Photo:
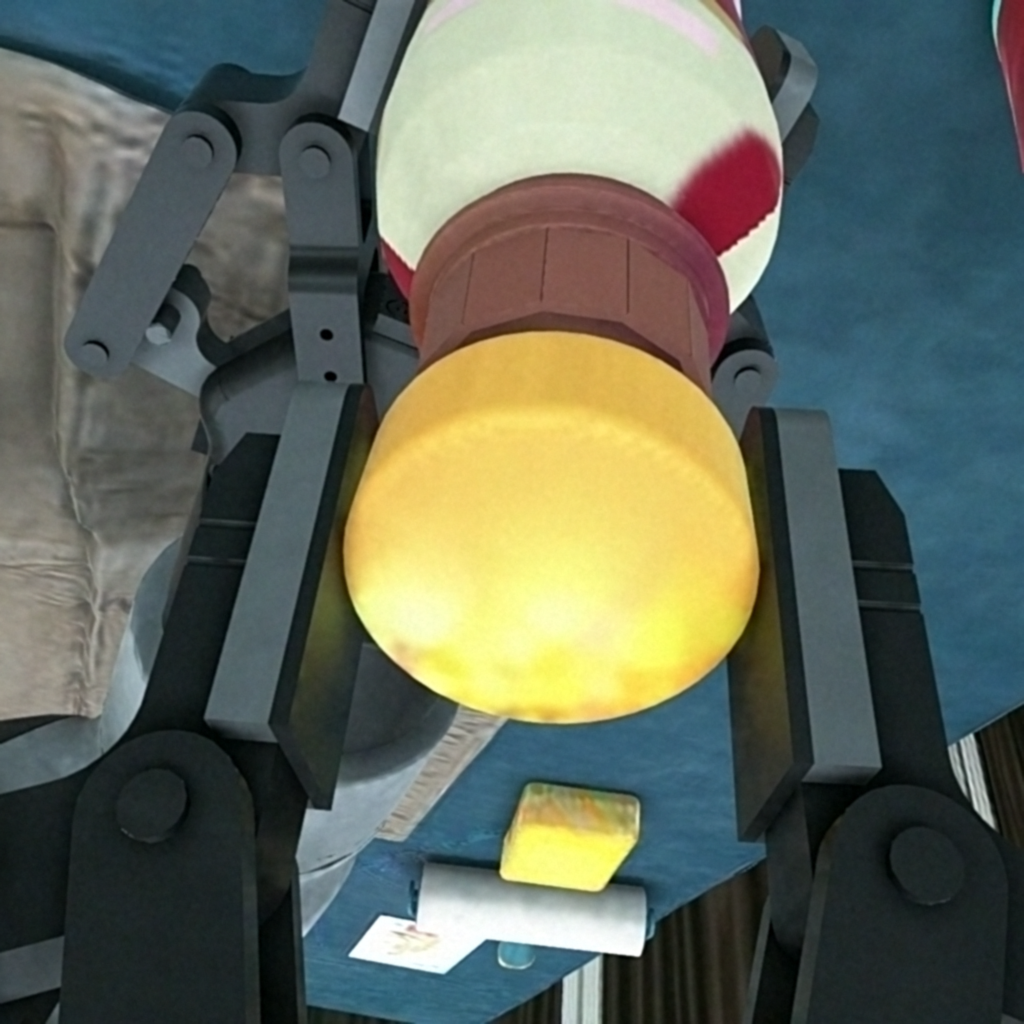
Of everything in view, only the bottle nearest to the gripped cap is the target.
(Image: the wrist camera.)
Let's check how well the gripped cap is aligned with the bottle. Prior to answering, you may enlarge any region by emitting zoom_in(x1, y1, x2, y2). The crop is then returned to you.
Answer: zoom_in(360, 150, 910, 700)
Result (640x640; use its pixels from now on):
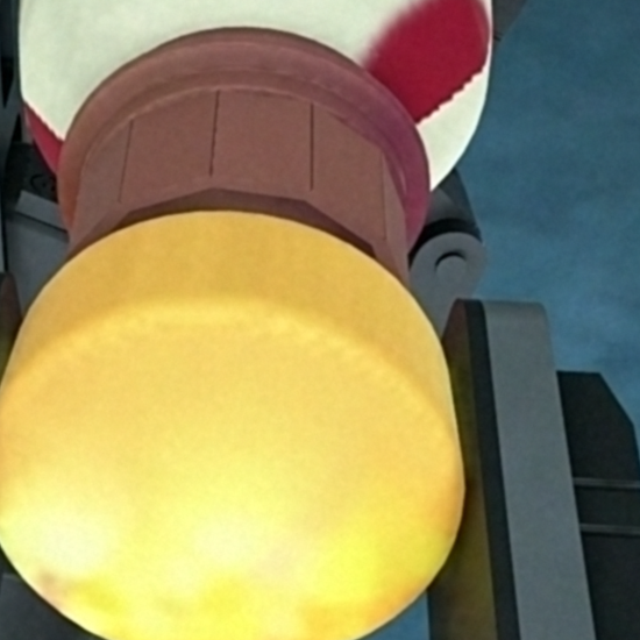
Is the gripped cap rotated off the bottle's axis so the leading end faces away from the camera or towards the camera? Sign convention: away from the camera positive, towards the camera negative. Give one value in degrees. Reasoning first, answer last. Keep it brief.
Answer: If it were straight, the gripped cap would be seen about 50° from end-on
It's seen about 37° from end-on
Its tail end leans 50 - 37 = 13° towards the camera, so its leading end points away from the camera
Answer: 13
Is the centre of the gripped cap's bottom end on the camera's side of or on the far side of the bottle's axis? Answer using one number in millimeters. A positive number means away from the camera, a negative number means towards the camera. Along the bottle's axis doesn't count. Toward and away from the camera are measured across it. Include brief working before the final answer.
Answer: Leading end at [231, 390], bottle at [232, 315]
Gap along the axis ≈ 9.7 mm
Pushed straight on, it lands at [237, 313]
Its miss has a component of 2.8 px towards the camera
Scale that way ≈ 7.32 px/mm
Offset = 2.8 / 7.32 = 0.4 mm
Answer: -0.4
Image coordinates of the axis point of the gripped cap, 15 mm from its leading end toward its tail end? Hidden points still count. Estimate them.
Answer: [224, 503]
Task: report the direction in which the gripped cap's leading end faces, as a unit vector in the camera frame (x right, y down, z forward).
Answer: [0.08, -0.62, 0.78]
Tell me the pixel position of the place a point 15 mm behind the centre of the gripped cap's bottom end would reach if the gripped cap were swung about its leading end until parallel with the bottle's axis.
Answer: [220, 529]
